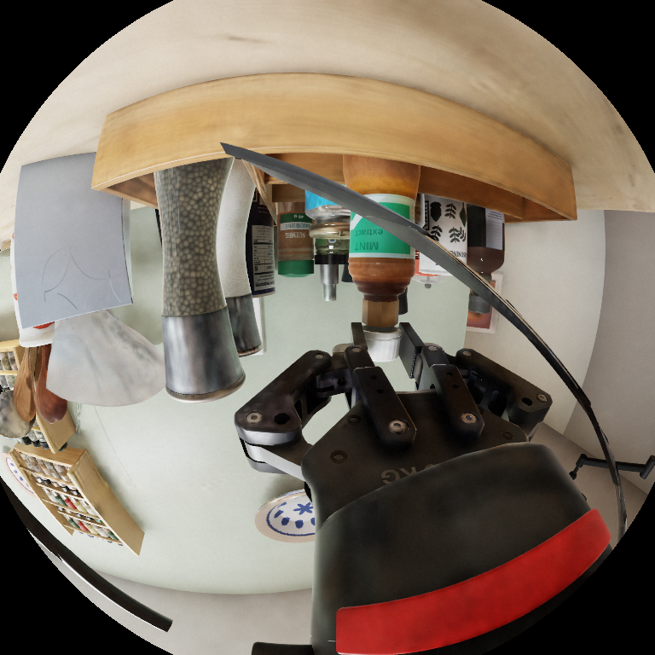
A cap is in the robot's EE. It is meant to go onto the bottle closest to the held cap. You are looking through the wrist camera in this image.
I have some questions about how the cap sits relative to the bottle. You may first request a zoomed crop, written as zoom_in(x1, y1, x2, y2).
zoom_in(340, 280, 440, 380)
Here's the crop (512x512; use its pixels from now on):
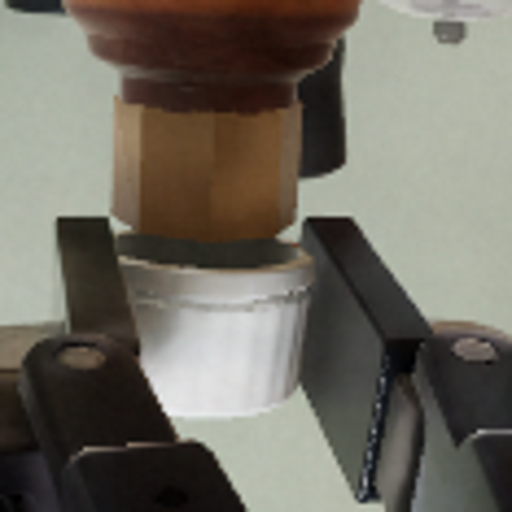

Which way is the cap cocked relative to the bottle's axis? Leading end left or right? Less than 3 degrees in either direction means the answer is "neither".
neither

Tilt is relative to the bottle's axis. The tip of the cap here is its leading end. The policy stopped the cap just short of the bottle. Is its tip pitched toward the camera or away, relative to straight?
Its tip is pitched away from the camera.

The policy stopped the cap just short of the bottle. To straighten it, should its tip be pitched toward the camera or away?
Its tip should be pitched toward the camera.

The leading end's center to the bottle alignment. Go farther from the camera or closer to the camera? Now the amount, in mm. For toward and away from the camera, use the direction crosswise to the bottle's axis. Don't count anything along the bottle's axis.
Unclear from this view: probably between 6.0 mm closer and 5.0 mm farther. I'd look again from closer, or from another side.
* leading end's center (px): (202, 247)
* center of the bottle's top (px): (203, 218)
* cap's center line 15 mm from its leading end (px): (196, 356)
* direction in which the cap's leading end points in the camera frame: [0.01, -0.98, -0.20]
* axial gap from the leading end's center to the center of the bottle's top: 3.1 mm
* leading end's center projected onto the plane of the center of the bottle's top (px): (203, 224)
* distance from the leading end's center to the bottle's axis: 3.4 mm
